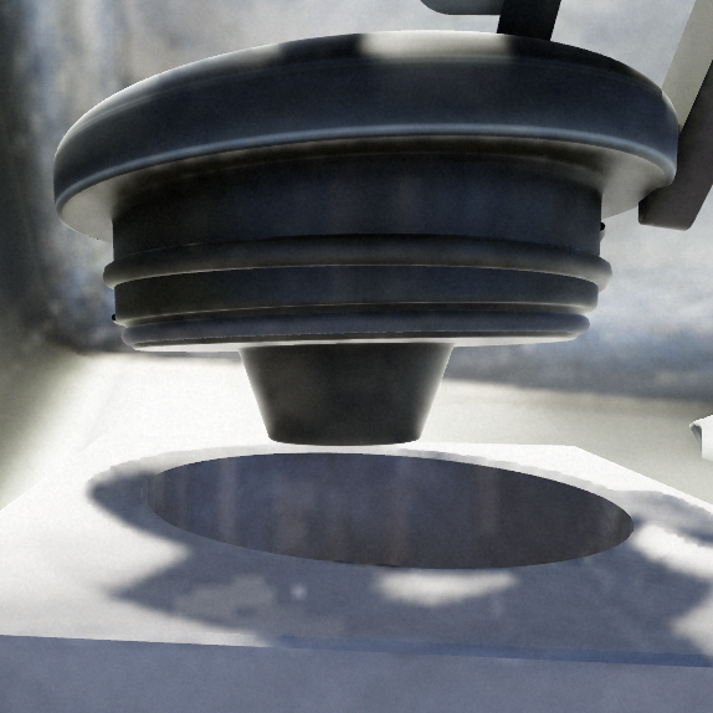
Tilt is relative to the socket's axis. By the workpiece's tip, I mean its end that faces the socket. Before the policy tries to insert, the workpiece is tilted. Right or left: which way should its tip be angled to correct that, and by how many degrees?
Left, 2.5 degrees

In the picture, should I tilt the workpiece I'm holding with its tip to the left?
Yes

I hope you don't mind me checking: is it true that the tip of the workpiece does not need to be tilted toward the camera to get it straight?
Yes

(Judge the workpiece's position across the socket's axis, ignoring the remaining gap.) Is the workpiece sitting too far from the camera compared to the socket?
No

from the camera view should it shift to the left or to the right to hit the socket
to the right

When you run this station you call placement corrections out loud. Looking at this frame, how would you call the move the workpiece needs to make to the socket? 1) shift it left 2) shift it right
2

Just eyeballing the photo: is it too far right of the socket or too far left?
It's too far left.
